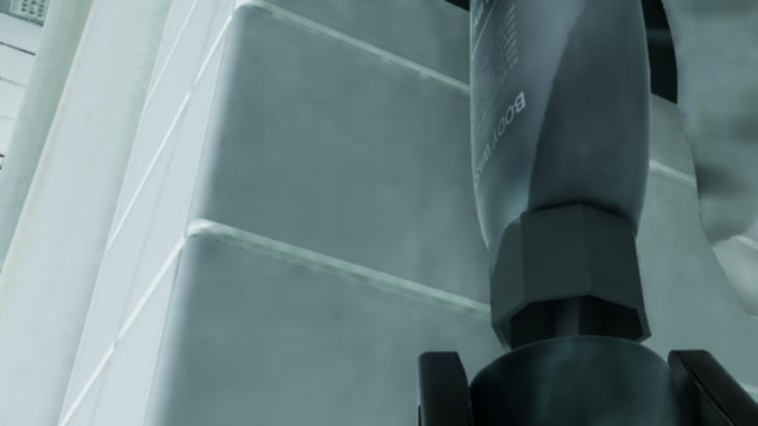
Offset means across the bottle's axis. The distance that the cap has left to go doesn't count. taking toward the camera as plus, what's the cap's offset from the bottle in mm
+10 mm
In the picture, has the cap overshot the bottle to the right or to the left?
It has overshot to the left.
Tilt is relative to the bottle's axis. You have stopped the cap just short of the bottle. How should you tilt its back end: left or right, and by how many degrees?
Left, 3°
